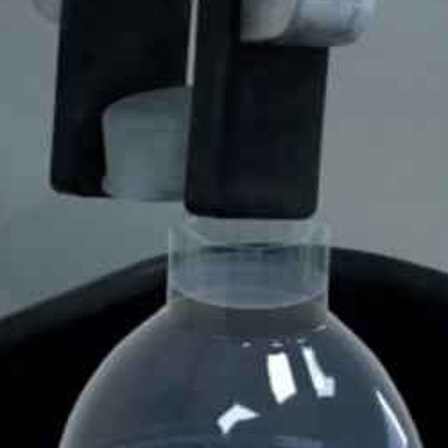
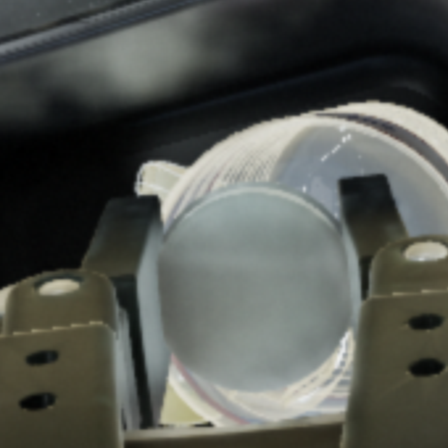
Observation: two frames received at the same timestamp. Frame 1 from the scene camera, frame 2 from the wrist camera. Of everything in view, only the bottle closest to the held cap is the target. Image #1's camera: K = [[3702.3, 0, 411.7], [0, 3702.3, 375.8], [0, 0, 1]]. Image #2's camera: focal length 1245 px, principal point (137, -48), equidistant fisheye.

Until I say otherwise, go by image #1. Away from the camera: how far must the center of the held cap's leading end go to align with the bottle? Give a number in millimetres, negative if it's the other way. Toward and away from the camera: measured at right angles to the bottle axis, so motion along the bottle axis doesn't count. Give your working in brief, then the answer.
Image #1: leading end at (197, 179), bottle at (249, 227)
Image #2: leading end at (255, 283), bottle at (264, 340)
Let g be the gap along the axis, d the offset away from image #1's camera, and s the offset to the right in image #1
s ≈ -8.4 mm
In image #1 it looks 7.2 mm out along the axis: 0.95 g + 0.33 d = 7.2
In image #2 it looks -6.2 mm across the axis (right is positive): 1.0 d + 0.03 s = -6.2
Solving: g = 9.6 mm, d = -5.9 mm
So: +5.9
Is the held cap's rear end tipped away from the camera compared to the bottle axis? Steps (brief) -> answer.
If it were straight, the held cap would be seen about 72° from end-on
It's seen about 77° from end-on
Its rear end leans 77 - 72 = 5° away from the camera, so its leading end points toward the camera
So: Yes
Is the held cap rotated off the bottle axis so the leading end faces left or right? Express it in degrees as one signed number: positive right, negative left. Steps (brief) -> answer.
Leading end at (197, 179)
10 mm back along its center line: (190, 115)
If it were straight, that would be at (198, 117)
The difference has a component of 8.6 px left
At about 6.52 px/mm, that's 8.6 / 6.52 = 1.3 mm
Its rear end leans asin(1.3 / 10) = 7° that way, so its leading end points right
So: +7
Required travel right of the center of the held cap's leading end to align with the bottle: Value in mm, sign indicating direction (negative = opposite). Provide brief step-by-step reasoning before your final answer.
Leading end at (197, 179), bottle at (249, 227)
Gap along the axis ≈ 9.7 mm
Pushed straight on, it lands at (195, 238)
Its miss has a component of 53.7 px left
Scale that way ≈ 6.41 px/mm
Offset = 53.7 / 6.41 = 8.4 mm
So: +8.4
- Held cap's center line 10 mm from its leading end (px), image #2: (253, 292)
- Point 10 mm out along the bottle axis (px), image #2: (252, 355)
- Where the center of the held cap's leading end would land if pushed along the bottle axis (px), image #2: (267, 273)
